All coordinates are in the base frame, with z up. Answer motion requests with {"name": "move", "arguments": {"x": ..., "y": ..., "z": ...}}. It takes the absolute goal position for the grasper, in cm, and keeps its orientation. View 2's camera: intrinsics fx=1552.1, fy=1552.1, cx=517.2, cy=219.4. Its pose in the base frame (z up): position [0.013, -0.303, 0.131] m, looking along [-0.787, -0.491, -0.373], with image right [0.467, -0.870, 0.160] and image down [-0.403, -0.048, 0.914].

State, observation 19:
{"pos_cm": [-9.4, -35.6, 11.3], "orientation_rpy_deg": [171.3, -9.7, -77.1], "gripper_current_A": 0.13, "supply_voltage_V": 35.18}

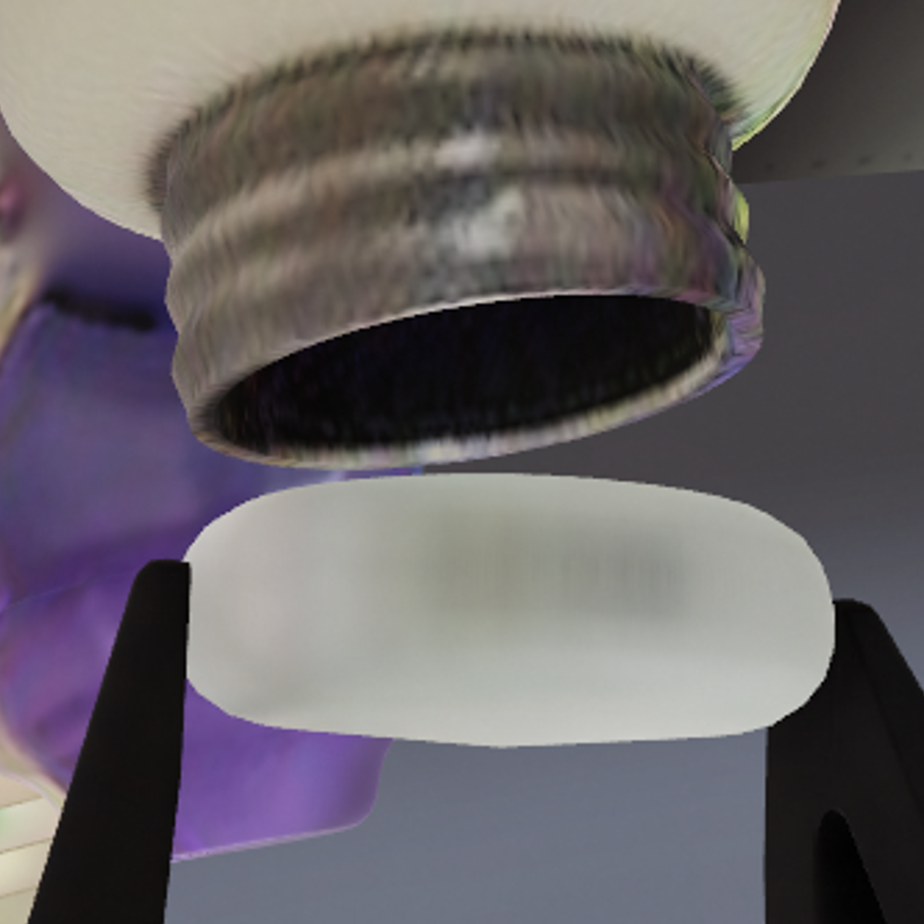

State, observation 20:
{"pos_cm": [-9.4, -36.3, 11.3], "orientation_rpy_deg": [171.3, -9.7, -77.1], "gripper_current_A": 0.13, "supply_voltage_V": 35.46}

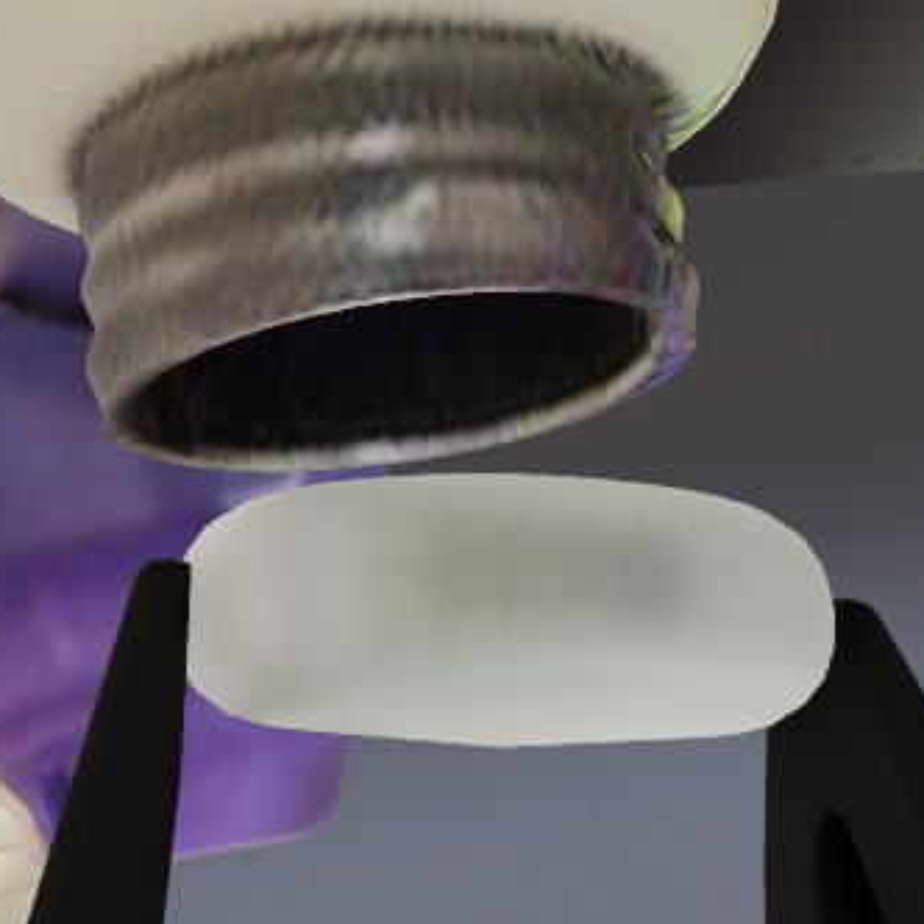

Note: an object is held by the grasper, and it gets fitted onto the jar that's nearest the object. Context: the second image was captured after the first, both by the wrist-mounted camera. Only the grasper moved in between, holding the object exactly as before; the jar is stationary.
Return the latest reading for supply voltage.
35.46 V
